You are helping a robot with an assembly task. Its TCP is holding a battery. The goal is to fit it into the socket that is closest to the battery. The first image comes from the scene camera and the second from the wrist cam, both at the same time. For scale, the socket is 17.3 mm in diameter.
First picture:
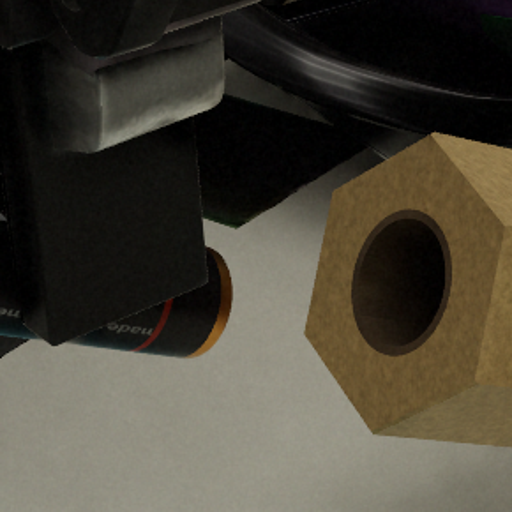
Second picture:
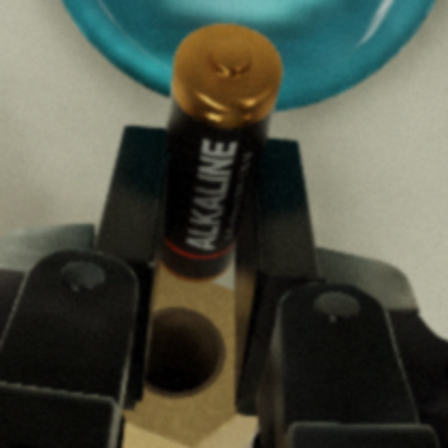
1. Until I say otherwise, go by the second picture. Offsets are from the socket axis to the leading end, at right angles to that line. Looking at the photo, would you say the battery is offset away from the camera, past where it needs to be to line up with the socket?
Yes

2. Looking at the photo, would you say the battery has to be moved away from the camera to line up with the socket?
No
